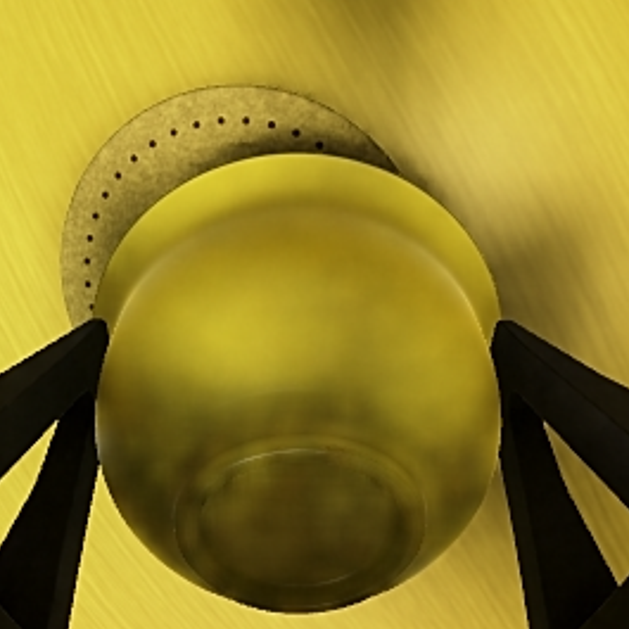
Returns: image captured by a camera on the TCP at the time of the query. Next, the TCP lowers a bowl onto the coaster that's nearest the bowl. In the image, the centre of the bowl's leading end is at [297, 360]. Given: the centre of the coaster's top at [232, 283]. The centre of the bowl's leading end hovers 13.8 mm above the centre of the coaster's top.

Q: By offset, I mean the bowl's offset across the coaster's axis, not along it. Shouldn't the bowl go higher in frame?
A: Yes
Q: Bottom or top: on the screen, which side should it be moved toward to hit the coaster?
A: top
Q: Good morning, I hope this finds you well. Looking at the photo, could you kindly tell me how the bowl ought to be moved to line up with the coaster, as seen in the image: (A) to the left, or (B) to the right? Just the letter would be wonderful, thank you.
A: A
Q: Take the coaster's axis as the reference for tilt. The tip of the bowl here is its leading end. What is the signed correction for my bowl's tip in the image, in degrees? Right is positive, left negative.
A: 8°
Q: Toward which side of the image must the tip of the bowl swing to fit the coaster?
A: Right
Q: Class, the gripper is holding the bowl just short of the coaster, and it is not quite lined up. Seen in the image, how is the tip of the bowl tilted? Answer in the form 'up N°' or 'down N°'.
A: up 6°
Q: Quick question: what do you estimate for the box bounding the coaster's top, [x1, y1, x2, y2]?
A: [59, 83, 434, 458]
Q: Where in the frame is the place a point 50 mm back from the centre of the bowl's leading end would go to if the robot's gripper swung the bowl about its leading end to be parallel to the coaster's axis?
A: [247, 476]
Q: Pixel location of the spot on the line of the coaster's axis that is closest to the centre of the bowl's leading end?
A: [217, 296]
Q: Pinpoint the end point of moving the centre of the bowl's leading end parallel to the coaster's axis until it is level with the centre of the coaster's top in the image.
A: [304, 340]
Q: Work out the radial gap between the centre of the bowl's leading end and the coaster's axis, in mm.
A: 22.1 mm
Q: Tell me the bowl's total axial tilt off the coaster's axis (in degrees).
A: 10°
